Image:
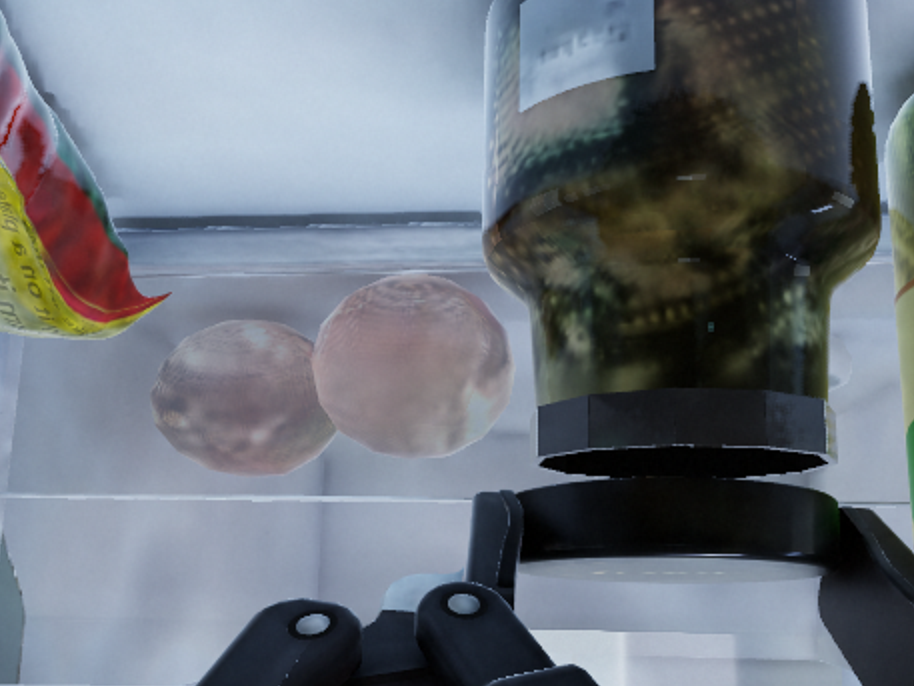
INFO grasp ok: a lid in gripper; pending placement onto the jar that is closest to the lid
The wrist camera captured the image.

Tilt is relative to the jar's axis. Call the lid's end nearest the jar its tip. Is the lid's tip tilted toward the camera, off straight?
No.
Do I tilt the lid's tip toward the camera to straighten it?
Yes.
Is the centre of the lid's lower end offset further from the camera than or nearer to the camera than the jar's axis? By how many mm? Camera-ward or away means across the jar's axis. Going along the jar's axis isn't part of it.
Unclear from this view: somewhere between 4 mm nearer and 9 mm further. A closer look or another angle would help.
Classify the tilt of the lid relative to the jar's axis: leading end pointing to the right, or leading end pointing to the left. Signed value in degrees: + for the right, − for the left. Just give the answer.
0
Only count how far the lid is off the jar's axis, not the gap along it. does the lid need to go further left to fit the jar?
no
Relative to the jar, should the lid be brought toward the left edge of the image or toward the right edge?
It should be brought toward the right edge.
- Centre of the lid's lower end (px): (663, 505)
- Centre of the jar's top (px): (678, 465)
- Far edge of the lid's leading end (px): (665, 526)
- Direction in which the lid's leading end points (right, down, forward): [0.03, -0.96, 0.27]
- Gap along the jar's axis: 7 mm
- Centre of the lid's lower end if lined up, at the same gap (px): (679, 502)
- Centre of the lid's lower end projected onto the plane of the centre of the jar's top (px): (662, 468)
